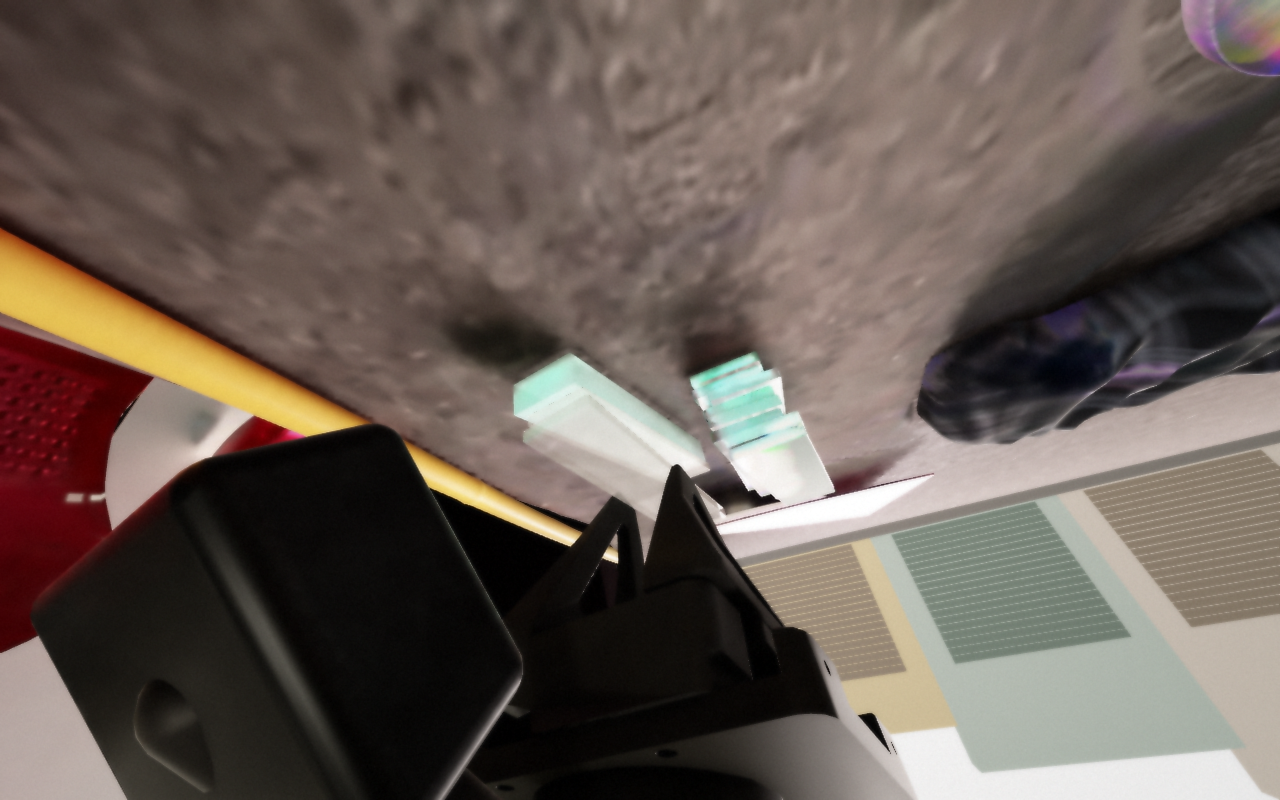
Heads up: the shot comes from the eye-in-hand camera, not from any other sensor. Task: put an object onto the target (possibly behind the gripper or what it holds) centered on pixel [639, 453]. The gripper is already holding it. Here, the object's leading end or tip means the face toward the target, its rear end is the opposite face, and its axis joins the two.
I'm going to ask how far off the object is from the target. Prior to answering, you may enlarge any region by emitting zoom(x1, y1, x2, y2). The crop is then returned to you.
zoom(450, 280, 780, 610)
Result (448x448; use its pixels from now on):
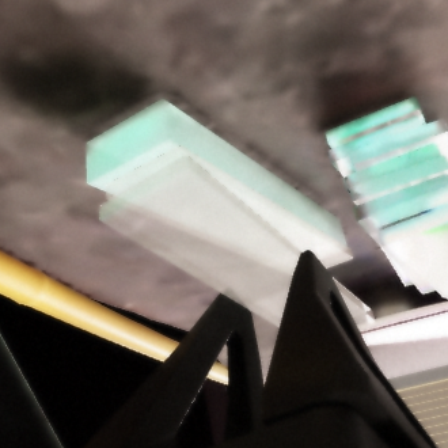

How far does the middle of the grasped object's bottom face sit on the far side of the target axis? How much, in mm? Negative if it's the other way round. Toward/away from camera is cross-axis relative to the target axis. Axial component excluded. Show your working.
Leading end at (263, 268), target at (256, 235)
Gap along the axis ≈ 15.5 mm
Pushed straight on, it lands at (255, 225)
Its miss has a component of 10.0 px to the near side
Scale that way ≈ 1.14 px/mm
Offset = 10.0 / 1.14 = 8.8 mm
Final answer: -8.8

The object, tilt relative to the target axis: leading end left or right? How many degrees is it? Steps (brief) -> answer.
Leading end at (263, 268)
10 mm back along its center line: (268, 295)
If it were straight, that would be at (268, 297)
The difference has a component of 0.1 px left
At about 3.15 px/mm, that's 0.1 / 3.15 = 0.0 mm
Its rear end leans asin(0.0 / 10) = 0° that way
Final answer: 0°

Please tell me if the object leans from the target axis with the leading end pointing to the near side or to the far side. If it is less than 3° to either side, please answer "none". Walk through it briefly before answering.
Leading end at (263, 268)
10 mm back along its center line: (268, 295)
If it were straight, that would be at (268, 297)
The difference has a component of 1.9 px to the near side
At about 0.91 px/mm, that's 1.9 / 0.91 = 2.1 mm
Its rear end leans asin(2.1 / 10) = 12° that way, so its leading end points to the far side
Final answer: far side

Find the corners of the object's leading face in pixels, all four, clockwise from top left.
(98, 205), (186, 153), (372, 309), (308, 336)

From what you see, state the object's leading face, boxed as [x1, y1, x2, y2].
[98, 153, 372, 336]

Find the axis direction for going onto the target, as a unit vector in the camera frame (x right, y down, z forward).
[-0.17, -0.84, 0.51]
